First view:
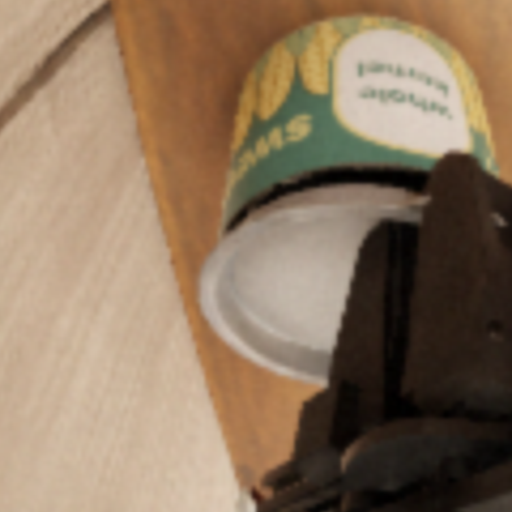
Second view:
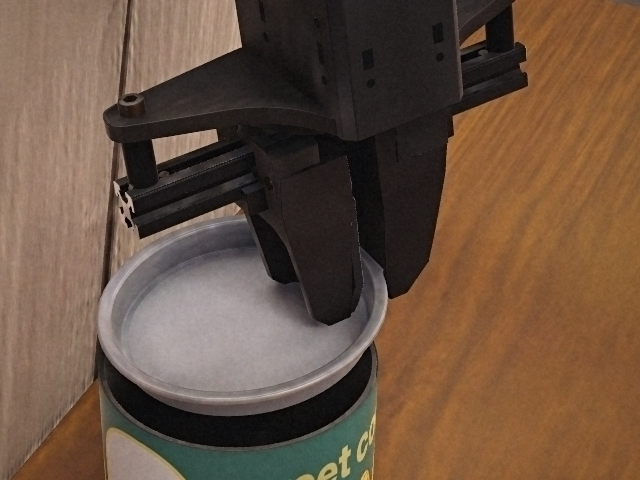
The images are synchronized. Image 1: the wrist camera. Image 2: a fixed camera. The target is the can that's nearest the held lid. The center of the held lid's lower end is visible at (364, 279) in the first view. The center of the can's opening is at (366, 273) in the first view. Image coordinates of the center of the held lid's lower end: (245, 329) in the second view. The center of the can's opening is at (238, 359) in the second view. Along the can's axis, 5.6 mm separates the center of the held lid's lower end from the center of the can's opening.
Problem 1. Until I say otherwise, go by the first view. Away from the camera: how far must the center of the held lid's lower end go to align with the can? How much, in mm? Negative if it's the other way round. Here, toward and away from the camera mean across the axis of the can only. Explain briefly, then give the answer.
The first view: leading end at (364, 279), can at (366, 273)
The second view: leading end at (245, 329), can at (238, 359)
Let g be the gap along the axis, d the offset away from the first view's camera, and s the offset to the right in the first view
s ≈ -0.4 mm
In the first view it looks 1.3 mm out along the axis: 0.76 g + 0.65 d = 1.3
In the second view it looks 7.1 mm out along the axis: 0.77 g - 0.57 d - 0.28 s = 7.1
Solving: g = 5.7 mm, d = -4.6 mm
So: 4.6

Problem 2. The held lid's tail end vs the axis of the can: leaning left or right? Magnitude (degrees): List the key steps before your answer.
Leading end at (364, 279)
10 mm back along its center line: (362, 319)
If it were straight, that would be at (366, 317)
The difference has a component of 3.8 px left
At about 5.03 px/mm, that's 3.8 / 5.03 = 0.8 mm
Its tail end leans asin(0.8 / 10) = 5° that way, so its leading end points right
So: 5° left

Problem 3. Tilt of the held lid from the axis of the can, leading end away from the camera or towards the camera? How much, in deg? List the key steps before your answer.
Leading end at (364, 279)
10 mm back along its center line: (362, 319)
If it were straight, that would be at (366, 317)
The difference has a component of 2.2 px away from the camera
At about 3.01 px/mm, that's 2.2 / 3.01 = 0.7 mm
Its tail end leans asin(0.7 / 10) = 4° that way, so its leading end points towards the camera
So: 4° towards
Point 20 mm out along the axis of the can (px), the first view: (369, 348)
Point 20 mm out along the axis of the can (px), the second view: (237, 291)
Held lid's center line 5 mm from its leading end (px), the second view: (242, 312)
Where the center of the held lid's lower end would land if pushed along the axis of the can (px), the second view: (245, 348)
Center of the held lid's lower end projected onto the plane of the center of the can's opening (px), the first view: (364, 259)
